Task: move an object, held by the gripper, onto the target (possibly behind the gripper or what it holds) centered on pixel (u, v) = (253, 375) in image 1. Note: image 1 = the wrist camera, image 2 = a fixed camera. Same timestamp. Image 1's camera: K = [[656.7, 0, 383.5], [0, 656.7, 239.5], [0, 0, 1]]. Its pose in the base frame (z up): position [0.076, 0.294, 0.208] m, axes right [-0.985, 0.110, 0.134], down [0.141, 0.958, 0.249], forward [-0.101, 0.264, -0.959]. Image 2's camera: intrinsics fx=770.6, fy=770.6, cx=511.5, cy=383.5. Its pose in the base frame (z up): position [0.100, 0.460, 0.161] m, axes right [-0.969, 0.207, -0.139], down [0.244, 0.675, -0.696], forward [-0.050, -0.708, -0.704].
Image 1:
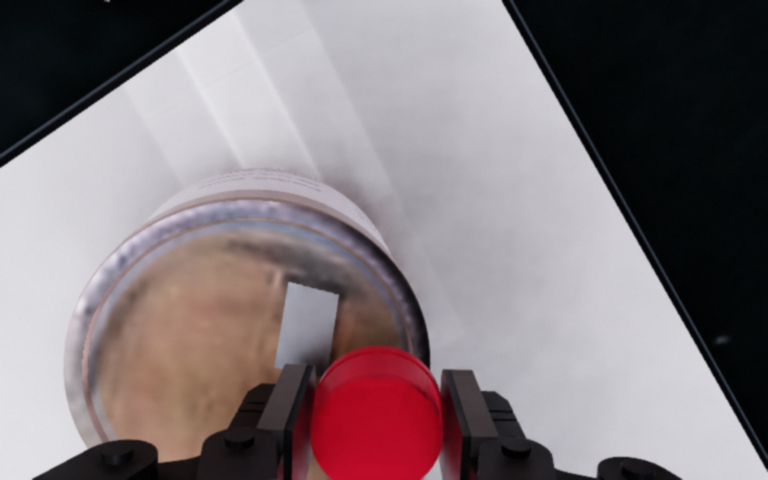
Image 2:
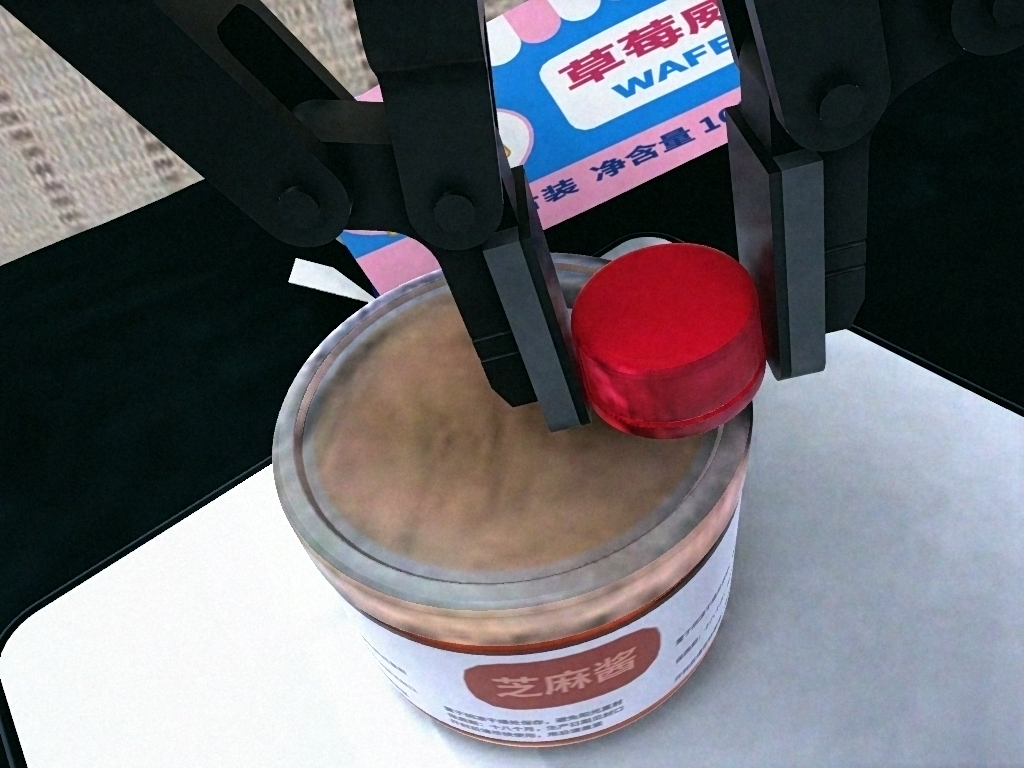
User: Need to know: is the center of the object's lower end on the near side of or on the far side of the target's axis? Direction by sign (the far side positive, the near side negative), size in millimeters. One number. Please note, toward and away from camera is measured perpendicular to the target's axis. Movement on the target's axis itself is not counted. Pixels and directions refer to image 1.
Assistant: +7.6
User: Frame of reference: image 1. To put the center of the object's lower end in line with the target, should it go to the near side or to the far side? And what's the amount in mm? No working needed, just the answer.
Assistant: Near side, 7.6 mm
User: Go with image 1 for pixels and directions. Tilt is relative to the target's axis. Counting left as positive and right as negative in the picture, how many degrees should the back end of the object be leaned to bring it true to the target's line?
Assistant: -8°
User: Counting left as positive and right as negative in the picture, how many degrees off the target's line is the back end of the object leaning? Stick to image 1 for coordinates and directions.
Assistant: 8°
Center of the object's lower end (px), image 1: [377, 405]
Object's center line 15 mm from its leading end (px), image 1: [376, 439]
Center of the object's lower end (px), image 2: [672, 367]
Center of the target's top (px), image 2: [505, 395]
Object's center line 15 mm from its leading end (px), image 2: [659, 301]
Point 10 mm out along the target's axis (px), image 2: [496, 355]
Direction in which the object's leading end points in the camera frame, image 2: [0.28, 0.67, 0.69]
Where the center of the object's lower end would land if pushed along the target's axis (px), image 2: [672, 394]
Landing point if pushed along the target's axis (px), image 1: [374, 392]
